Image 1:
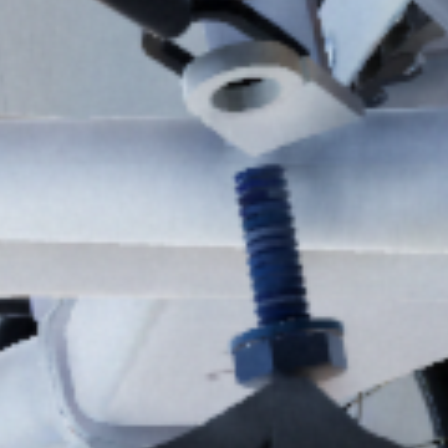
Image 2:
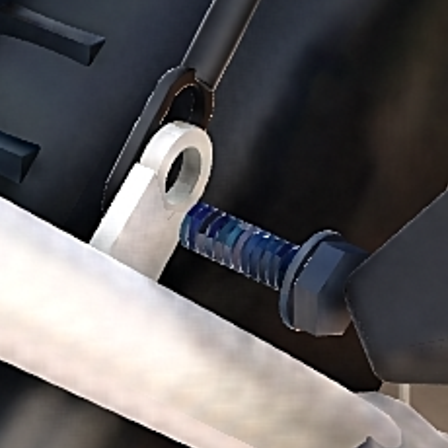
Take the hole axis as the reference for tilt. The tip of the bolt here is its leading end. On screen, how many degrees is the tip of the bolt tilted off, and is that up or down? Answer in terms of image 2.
3°, up
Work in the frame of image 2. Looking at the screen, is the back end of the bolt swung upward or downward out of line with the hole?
downward
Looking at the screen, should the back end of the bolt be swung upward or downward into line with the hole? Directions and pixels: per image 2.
upward
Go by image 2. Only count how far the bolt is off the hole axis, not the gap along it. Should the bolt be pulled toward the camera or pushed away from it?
pushed
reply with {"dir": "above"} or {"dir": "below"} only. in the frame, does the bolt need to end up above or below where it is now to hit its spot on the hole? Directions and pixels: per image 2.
{"dir": "above"}
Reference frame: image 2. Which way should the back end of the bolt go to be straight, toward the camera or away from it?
Away from the camera, by 3°.
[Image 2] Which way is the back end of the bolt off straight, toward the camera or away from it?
Toward the camera, by 3°.
